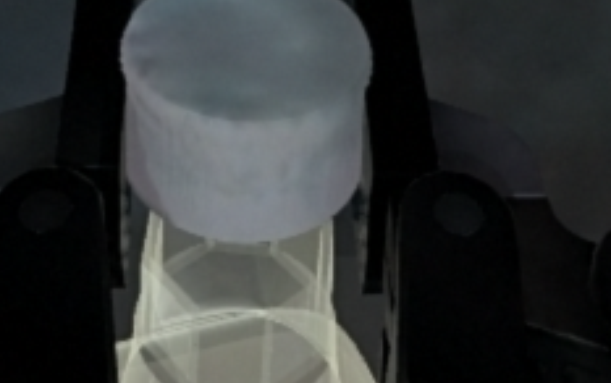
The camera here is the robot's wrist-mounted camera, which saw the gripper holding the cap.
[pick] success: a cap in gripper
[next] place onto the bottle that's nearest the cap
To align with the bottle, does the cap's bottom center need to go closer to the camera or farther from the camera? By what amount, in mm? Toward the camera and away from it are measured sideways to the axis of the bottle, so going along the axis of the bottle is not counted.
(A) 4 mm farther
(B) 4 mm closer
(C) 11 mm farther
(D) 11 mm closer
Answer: B
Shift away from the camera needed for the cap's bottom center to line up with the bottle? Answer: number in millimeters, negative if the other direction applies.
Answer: -4
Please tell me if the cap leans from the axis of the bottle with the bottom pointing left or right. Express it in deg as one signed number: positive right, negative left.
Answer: 1
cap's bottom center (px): [242, 148]
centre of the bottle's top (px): [239, 239]
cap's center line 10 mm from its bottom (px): [244, 83]
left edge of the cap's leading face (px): [120, 141]
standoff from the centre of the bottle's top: 11 mm
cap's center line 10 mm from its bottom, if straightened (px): [245, 84]
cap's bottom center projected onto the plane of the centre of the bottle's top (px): [238, 213]
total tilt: 1°
